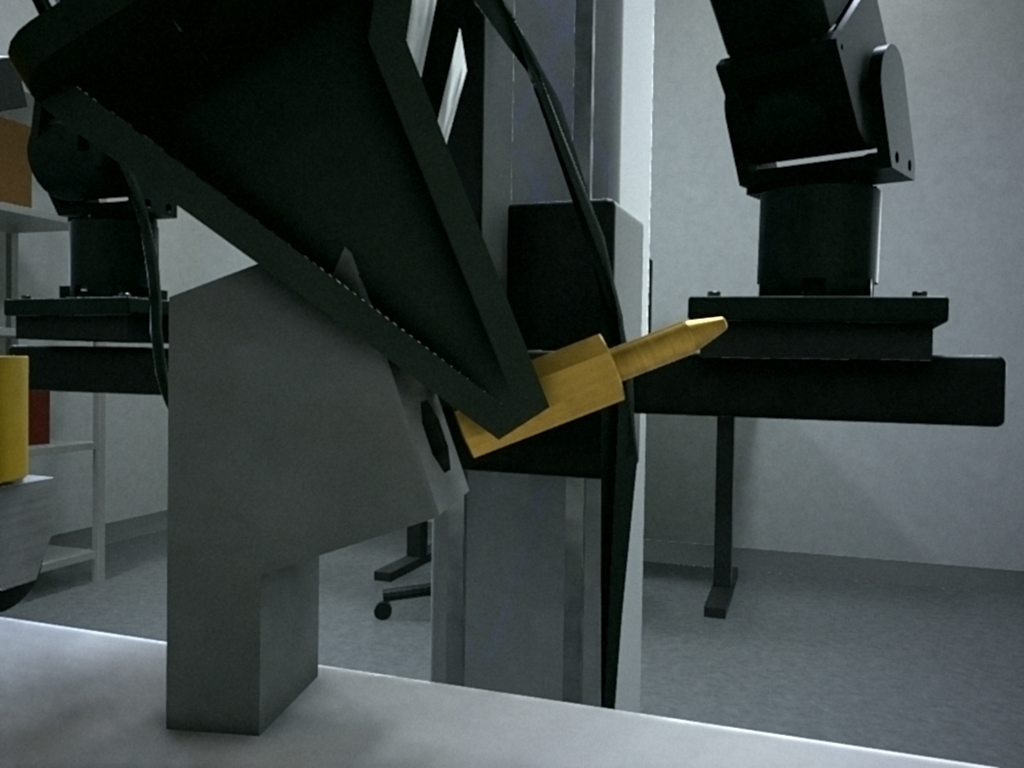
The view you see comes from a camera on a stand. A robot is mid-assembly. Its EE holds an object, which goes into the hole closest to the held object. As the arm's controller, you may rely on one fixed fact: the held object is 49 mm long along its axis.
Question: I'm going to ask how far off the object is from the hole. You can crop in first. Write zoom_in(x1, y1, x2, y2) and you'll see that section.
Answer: zoom_in(350, 230, 780, 660)
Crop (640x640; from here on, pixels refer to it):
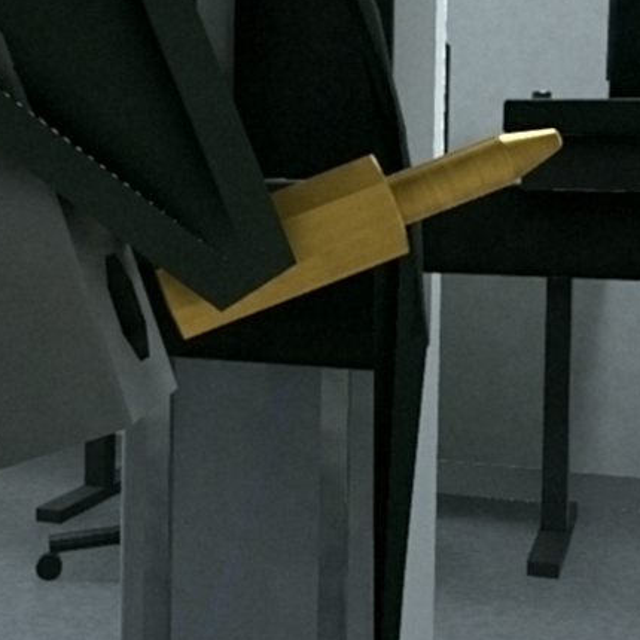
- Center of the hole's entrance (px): (127, 306)
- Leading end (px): (165, 290)
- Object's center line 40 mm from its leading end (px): (485, 166)
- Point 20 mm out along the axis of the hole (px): (287, 252)
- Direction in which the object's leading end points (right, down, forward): [-0.93, 0.36, 0.00]

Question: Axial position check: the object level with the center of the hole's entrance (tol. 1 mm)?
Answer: No
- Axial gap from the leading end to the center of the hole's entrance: 5 mm
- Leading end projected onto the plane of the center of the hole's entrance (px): (123, 304)

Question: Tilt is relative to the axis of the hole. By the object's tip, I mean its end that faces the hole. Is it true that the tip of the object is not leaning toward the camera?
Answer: No

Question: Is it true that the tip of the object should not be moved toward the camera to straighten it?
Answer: Yes

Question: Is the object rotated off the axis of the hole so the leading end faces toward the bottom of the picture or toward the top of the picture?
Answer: Down

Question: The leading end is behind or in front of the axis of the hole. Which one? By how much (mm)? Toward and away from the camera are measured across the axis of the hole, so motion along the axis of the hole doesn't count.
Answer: In front, 2 mm
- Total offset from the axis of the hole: 2 mm
